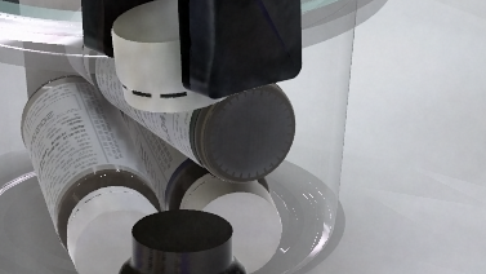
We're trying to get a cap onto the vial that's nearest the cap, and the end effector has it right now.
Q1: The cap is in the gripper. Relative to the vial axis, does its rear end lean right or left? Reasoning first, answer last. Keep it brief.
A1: Leading end at (182, 89)
10 mm back along its center line: (174, 36)
If it were straight, that would be at (182, 35)
The difference has a component of 8.0 px left
At about 5.73 px/mm, that's 8.0 / 5.73 = 1.4 mm
Its rear end leans asin(1.4 / 10) = 8° that way, so its leading end points right
Answer: Left

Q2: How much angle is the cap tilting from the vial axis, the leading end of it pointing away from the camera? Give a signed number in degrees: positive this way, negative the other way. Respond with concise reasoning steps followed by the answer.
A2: If it were straight, the cap would be seen about 68° from end-on
It's seen about 67° from end-on
Its rear end leans 68 - 67 = 1° closer to the camera, so its leading end points farther from the camera
Answer: 1
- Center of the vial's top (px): (182, 230)
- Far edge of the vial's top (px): (182, 209)
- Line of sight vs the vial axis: 65°
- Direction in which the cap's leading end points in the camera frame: [0.13, 0.91, 0.39]
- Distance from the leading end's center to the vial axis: 0.4 mm
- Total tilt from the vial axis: 8°
